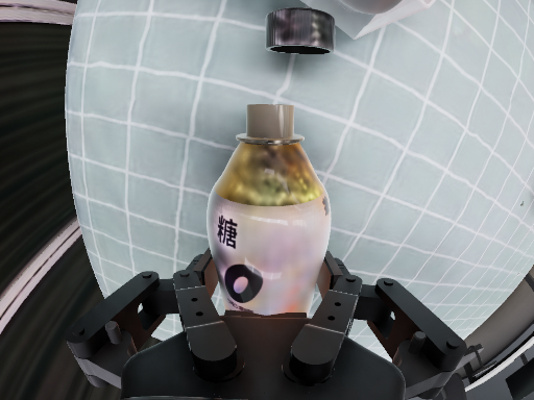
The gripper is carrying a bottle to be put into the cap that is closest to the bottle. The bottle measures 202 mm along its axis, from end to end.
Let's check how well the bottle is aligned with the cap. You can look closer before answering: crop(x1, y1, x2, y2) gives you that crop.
crop(140, 20, 420, 300)
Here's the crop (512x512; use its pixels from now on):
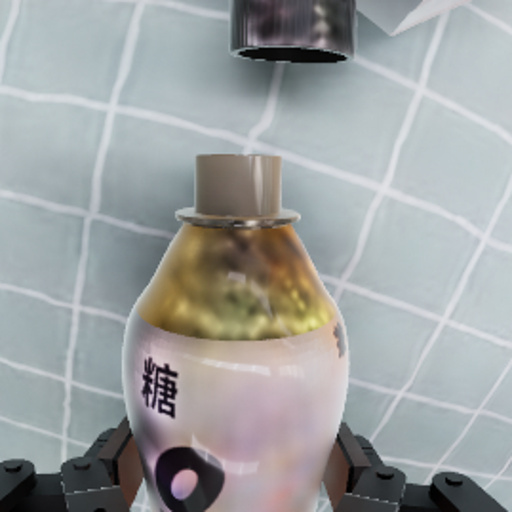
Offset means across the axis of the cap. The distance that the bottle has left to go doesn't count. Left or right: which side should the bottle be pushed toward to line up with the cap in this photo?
right
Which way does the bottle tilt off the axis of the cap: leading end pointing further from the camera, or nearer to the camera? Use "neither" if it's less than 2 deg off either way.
further
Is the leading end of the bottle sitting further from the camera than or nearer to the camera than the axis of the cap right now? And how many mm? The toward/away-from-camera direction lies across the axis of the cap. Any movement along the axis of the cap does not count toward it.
Unclear from this view: probably between 9.0 mm nearer and 6.0 mm further. I'd look again from closer, or from another side.
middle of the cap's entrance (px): (292, 55)
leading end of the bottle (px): (238, 154)
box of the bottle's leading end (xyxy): [194, 154, 282, 155]
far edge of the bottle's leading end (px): (240, 155)
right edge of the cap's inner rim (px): (347, 59)
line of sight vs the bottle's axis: 89.5 deg
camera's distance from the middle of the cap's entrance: 11.5 cm
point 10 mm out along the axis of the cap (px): (291, 92)
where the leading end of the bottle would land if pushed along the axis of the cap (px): (238, 51)
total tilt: 6.1 deg
